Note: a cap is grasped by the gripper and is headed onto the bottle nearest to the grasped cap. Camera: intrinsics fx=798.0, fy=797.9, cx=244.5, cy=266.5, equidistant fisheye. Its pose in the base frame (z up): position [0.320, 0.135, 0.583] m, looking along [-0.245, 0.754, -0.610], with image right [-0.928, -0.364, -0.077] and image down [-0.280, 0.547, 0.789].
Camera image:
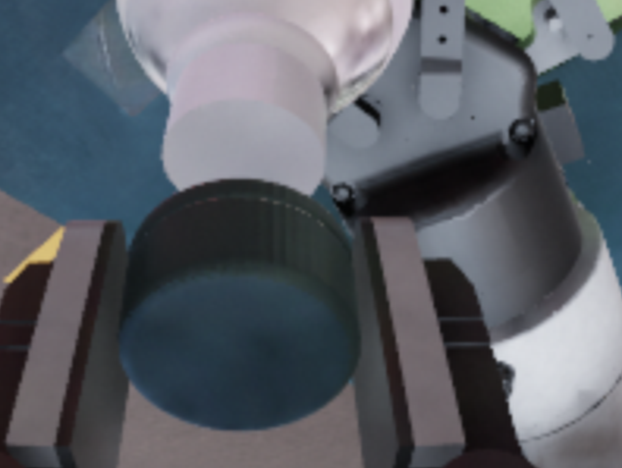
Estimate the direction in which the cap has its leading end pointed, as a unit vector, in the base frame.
[-0.02, 0.23, -0.97]
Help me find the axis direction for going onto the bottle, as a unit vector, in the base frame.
[0.00, 0.00, -1.00]
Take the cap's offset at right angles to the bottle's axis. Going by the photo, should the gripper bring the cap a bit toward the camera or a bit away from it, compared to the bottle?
A bit away from the camera, 3.7 mm.
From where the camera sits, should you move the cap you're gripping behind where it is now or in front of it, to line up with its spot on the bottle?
Behind
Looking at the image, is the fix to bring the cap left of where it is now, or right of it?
The fix is to bring it left.
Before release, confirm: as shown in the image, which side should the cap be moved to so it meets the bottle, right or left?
Left
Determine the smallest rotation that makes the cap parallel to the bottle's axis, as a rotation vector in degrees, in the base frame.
[-13, -1, 0]
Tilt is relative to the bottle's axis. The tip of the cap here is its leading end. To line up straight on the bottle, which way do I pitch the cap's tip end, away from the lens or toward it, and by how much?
Toward the lens, 13°
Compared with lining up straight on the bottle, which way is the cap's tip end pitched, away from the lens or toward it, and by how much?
Away from the lens, 13°
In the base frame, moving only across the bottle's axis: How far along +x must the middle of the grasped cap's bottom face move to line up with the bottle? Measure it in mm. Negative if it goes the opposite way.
0.2
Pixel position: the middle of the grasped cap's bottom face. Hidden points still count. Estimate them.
[240, 270]
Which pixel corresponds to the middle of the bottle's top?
[242, 162]
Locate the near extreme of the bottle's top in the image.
[249, 100]
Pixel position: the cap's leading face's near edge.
[249, 175]
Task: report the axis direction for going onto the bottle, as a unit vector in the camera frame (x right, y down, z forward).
[0.08, -0.79, 0.61]
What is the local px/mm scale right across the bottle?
6.1
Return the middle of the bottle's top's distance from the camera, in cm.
13.1 cm
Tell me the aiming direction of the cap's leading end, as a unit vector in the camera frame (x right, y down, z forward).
[0.01, -0.64, 0.77]
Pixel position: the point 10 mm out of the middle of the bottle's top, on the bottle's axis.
[237, 207]
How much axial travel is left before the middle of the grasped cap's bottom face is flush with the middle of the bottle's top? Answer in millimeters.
25.0 mm
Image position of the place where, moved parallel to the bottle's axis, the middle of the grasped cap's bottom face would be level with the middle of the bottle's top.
[253, 147]
